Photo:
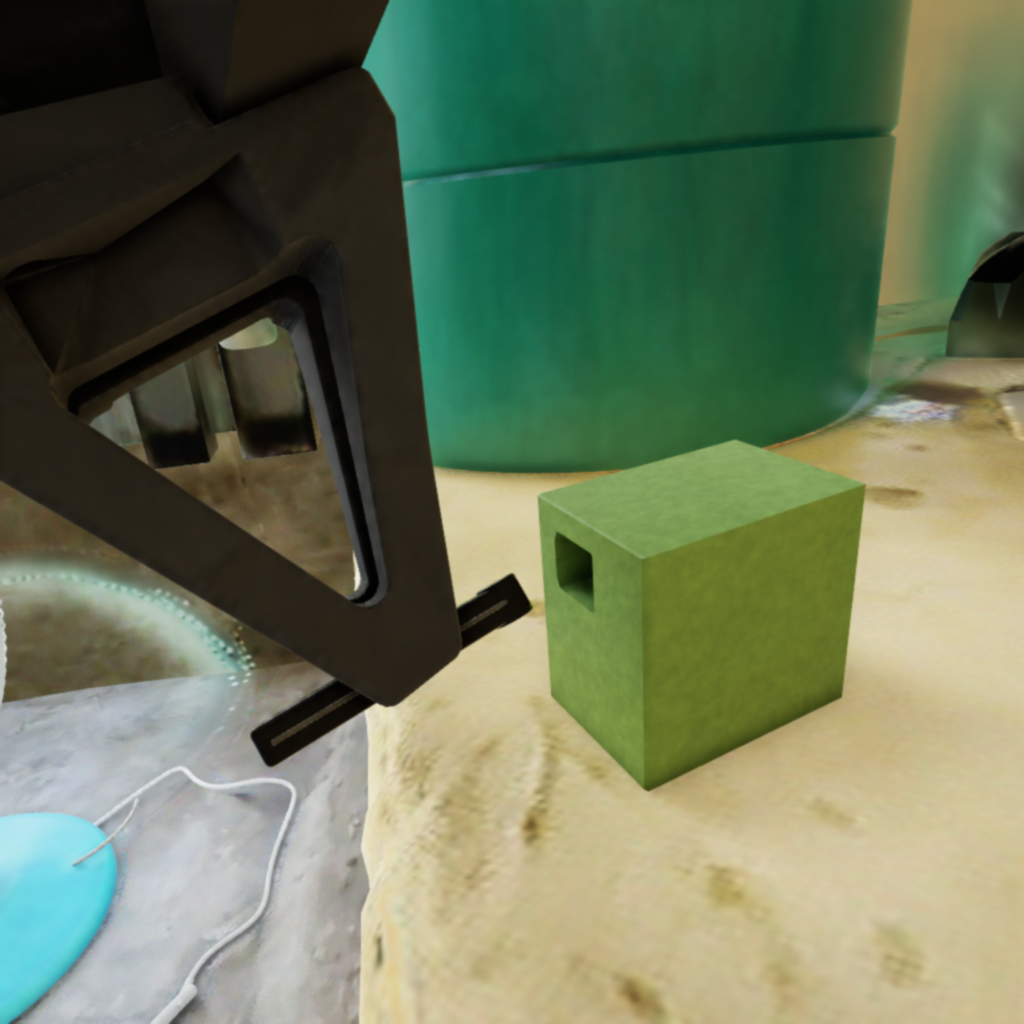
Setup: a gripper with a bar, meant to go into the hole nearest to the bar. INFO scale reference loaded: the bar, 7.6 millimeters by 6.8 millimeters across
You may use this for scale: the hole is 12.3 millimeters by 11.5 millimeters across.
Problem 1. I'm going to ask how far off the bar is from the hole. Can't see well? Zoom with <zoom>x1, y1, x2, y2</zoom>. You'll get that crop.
<zoom>430, 450, 650, 670</zoom>
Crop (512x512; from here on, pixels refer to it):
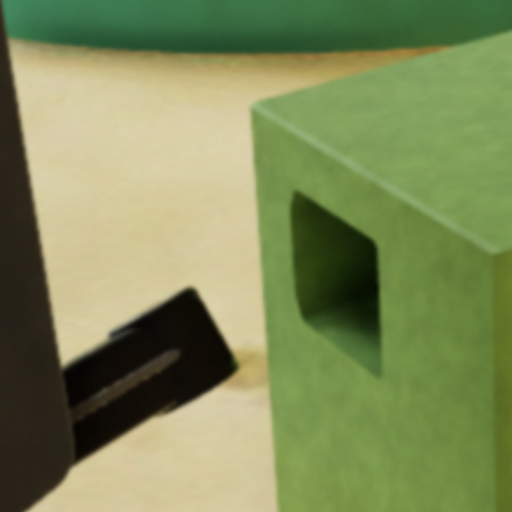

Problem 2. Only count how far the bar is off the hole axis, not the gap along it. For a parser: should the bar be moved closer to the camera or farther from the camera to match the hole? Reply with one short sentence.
It should be moved farther from the camera.

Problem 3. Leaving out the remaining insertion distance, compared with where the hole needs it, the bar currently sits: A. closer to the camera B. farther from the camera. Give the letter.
A
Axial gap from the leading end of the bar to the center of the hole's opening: 12 mm
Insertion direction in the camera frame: [0.88, -0.25, 0.40]
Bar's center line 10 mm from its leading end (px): (95, 397)
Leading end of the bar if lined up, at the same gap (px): (194, 327)

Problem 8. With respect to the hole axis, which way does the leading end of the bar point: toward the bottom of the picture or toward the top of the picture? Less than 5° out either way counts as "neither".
Up
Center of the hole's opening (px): (334, 281)
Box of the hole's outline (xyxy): [288, 184, 382, 382]

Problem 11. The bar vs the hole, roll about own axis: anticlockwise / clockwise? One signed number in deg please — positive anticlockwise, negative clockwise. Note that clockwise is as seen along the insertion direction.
33
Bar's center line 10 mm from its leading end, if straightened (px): (84, 369)
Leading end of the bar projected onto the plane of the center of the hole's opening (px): (354, 280)
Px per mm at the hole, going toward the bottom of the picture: 13.4
